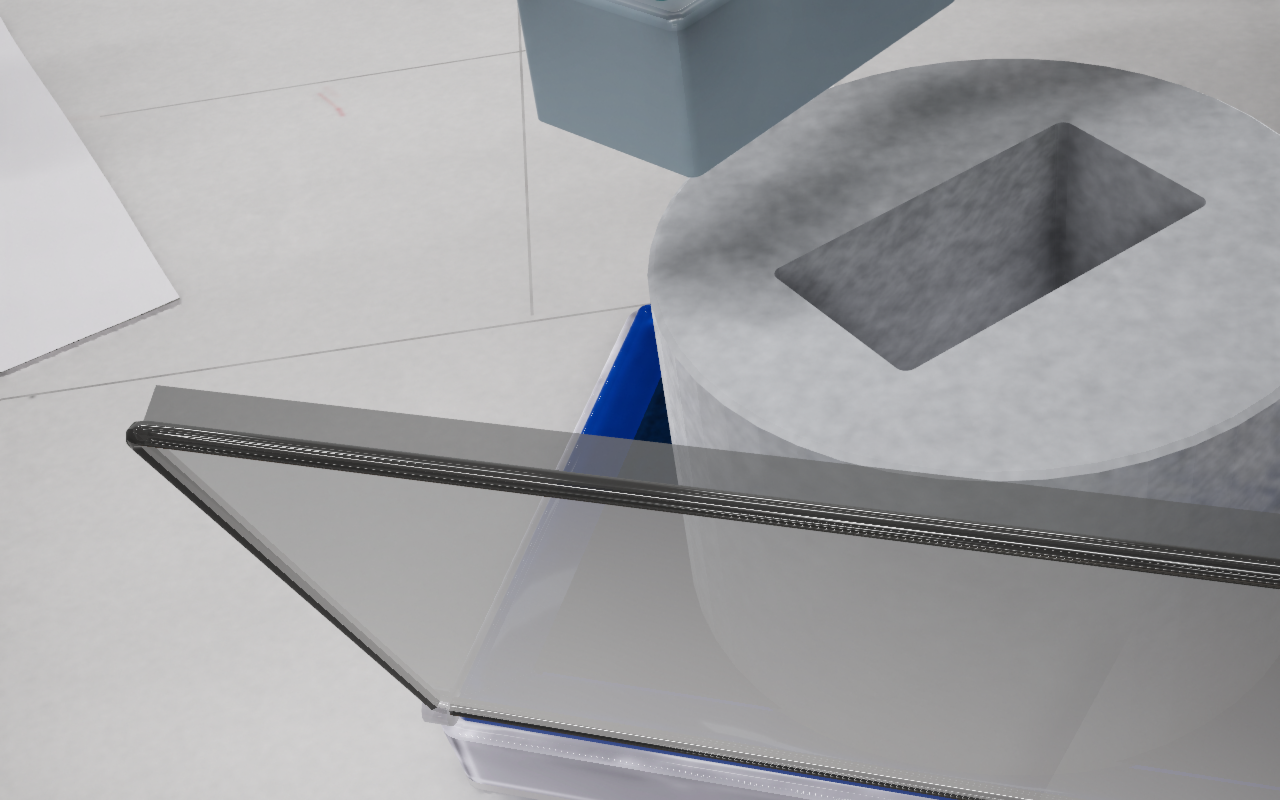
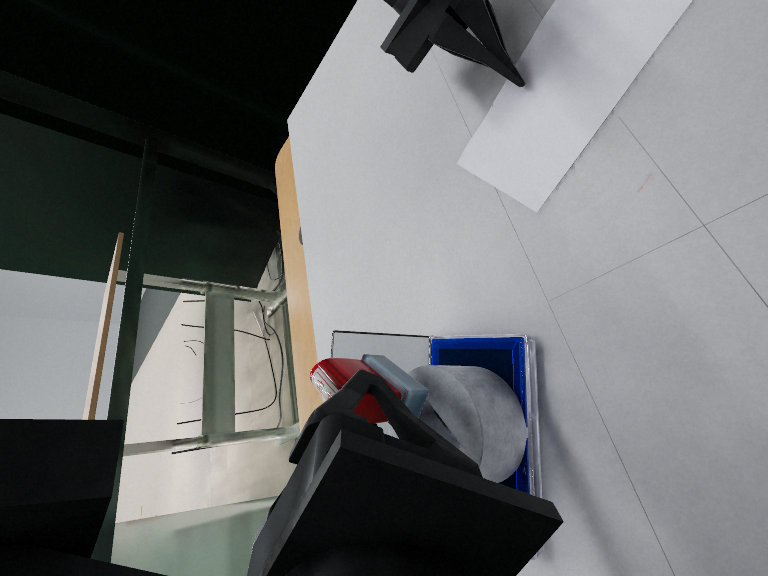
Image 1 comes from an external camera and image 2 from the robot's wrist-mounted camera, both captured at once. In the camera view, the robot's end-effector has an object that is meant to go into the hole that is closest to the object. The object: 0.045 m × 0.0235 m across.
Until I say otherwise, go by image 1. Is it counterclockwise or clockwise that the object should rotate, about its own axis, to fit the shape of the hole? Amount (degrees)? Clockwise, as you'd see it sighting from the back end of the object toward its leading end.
Clockwise, 14°

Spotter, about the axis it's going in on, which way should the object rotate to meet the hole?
Clockwise

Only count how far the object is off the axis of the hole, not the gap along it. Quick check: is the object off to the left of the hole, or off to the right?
It's off to the left.

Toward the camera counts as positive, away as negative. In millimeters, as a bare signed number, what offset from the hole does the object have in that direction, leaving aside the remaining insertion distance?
-2.0

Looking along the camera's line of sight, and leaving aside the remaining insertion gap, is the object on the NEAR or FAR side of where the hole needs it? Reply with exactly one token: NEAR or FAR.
FAR
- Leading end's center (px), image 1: (751, 59)
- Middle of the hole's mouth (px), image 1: (990, 237)
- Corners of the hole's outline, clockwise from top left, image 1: (769, 272), (1063, 119), (1211, 202), (904, 374)
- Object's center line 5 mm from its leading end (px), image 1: (747, 17)
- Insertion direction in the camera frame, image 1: [0.12, 0.75, 0.65]
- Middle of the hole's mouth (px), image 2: (429, 428)
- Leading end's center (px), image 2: (398, 388)
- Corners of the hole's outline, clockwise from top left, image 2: (418, 389), (461, 445), (441, 473), (402, 414)
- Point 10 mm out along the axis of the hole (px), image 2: (418, 430)
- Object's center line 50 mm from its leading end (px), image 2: (332, 389)
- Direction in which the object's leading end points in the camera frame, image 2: [0.73, 0.17, 0.66]
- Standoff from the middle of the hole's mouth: 24.8 mm
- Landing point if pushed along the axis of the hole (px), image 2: (425, 387)
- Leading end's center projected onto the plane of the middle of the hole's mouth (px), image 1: (769, 240)

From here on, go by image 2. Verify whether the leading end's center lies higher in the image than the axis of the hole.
Yes

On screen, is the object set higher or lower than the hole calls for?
higher
